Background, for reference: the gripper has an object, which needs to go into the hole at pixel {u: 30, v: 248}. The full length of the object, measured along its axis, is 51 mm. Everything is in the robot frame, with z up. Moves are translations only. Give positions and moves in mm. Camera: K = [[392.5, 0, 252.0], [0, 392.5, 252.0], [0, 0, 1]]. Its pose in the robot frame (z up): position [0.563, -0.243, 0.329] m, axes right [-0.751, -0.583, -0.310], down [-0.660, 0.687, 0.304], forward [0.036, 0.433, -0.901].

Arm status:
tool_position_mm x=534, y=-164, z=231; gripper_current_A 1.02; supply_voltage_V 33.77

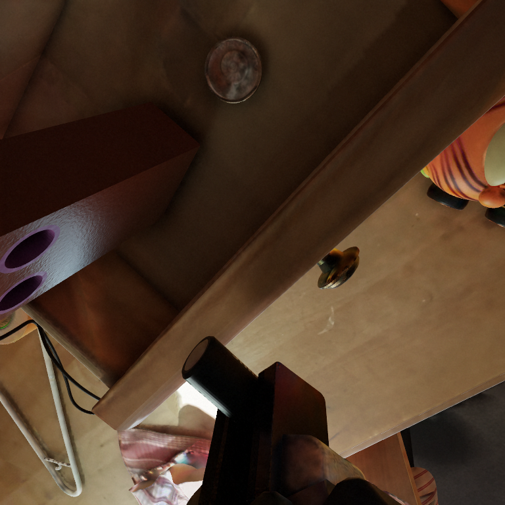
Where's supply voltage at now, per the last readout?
33.77 V
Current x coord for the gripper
534
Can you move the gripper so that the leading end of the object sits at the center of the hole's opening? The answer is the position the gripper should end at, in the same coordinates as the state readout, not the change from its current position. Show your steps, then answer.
Now at x=534, y=-164, z=231
Move by x=55, y=7, z=5
x: 534 + 55 = 589
y: -164 + 7 = -157
z: 231 + 5 = 236
Final answer: x=589, y=-157, z=236
